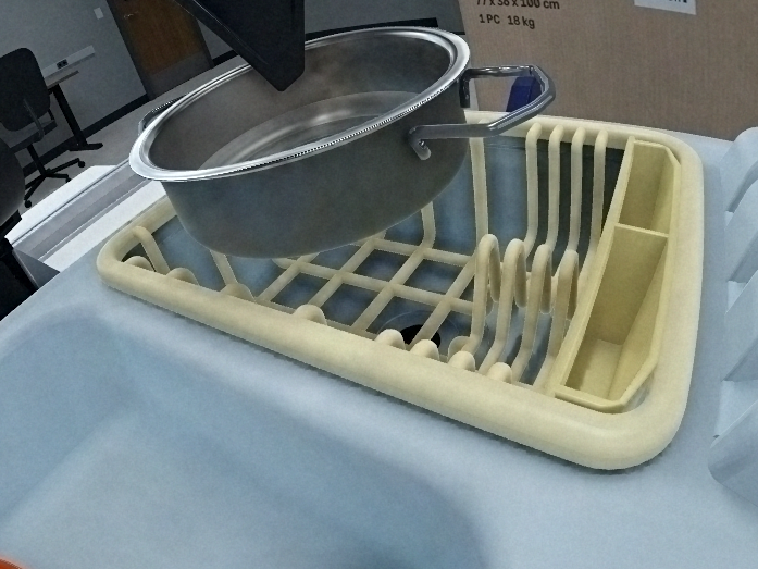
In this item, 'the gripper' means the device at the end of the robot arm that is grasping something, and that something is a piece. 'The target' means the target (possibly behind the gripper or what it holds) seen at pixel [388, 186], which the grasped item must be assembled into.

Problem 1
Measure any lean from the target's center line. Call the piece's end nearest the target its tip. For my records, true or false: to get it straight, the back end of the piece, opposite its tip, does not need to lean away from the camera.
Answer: False
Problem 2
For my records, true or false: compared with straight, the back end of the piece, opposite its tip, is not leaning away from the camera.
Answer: True
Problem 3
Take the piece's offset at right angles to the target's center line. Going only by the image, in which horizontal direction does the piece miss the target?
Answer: Leftward
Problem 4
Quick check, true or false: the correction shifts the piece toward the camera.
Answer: True
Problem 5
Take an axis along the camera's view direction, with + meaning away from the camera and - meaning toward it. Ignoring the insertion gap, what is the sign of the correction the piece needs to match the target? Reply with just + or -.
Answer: -
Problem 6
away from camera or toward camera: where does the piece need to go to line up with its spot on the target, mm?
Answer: toward camera, 3.5 mm
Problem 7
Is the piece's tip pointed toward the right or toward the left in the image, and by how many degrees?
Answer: Toward the right, 2°
